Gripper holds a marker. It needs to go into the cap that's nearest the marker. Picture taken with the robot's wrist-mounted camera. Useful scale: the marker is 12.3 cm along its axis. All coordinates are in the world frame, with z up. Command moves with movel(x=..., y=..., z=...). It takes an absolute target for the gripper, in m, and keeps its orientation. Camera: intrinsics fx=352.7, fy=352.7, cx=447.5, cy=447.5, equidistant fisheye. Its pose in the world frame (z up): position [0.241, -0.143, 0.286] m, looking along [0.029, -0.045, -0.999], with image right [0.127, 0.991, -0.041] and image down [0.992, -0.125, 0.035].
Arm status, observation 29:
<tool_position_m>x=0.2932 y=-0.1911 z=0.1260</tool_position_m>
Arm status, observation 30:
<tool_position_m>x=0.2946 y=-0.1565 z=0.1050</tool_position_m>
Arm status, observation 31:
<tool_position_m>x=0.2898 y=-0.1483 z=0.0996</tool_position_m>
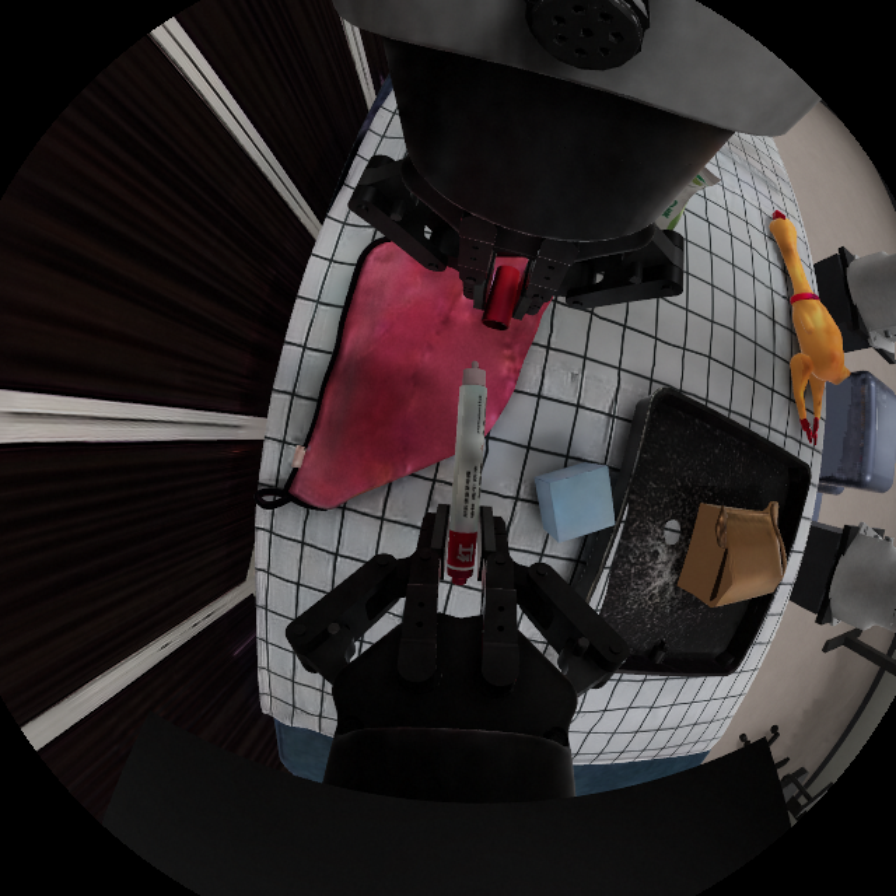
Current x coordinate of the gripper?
0.2898 m
